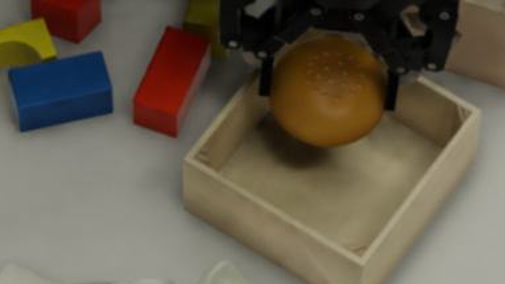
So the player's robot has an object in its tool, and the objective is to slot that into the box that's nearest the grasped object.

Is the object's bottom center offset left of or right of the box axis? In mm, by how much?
5.1 mm left

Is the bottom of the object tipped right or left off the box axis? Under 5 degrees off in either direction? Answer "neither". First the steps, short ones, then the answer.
Bottom at (327, 93)
20 mm back along its center line: (329, 78)
If it were straight, that would be at (328, 76)
The difference has a component of 1.5 px right
At about 1.66 px/mm, that's 1.5 / 1.66 = 0.9 mm
Its top leans asin(0.9 / 20) = 3° that way, so its bottom points left
So: neither

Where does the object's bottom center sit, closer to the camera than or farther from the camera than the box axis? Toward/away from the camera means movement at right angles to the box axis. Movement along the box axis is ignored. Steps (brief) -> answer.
Bottom at (327, 93), box at (333, 135)
Gap along the axis ≈ 7.5 mm
Pushed straight in, it lands at (327, 100)
Its miss has a component of 34.3 px farther from the camera
Scale that way ≈ 1.42 px/mm
Offset = 34.3 / 1.42 = 24.2 mm
So: Farther
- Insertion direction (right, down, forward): [-0.02, 0.47, 0.88]
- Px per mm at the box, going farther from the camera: 1.4
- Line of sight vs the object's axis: 28 degrees
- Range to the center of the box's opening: 222.2 cm
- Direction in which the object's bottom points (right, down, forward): [-0.06, 0.42, 0.90]
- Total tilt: 4 degrees
